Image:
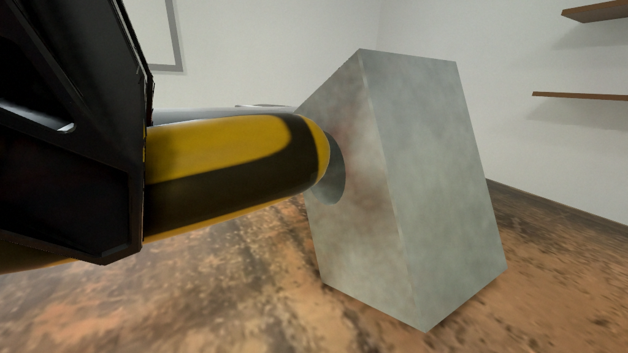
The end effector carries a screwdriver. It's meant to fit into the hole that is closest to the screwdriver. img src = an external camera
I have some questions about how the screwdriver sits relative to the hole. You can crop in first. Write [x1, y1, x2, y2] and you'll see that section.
[120, 0, 430, 310]
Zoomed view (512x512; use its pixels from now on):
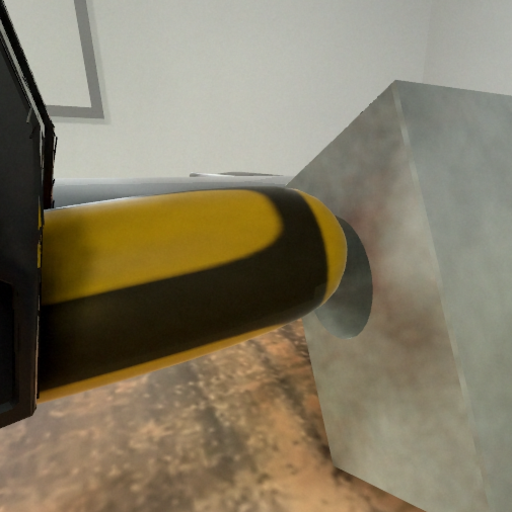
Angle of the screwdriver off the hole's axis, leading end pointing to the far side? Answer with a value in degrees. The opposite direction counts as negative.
-1
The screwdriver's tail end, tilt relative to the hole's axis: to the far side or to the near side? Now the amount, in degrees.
1° to the far side
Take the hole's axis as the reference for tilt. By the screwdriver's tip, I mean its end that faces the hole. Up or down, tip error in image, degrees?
Up 5°
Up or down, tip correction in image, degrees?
Down 5°
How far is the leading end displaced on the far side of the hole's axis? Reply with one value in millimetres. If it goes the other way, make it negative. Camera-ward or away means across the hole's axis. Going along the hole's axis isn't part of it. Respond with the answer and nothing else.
-7
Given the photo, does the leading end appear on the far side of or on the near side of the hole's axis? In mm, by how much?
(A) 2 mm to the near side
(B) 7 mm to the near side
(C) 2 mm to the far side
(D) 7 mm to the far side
B
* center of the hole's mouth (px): (333, 278)
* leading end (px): (336, 242)
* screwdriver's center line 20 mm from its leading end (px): (238, 263)
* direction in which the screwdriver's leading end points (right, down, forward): [0.85, -0.24, 0.46]
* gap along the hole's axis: 2 mm
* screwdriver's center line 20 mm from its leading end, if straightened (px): (237, 254)
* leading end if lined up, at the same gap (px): (324, 280)
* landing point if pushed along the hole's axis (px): (346, 241)
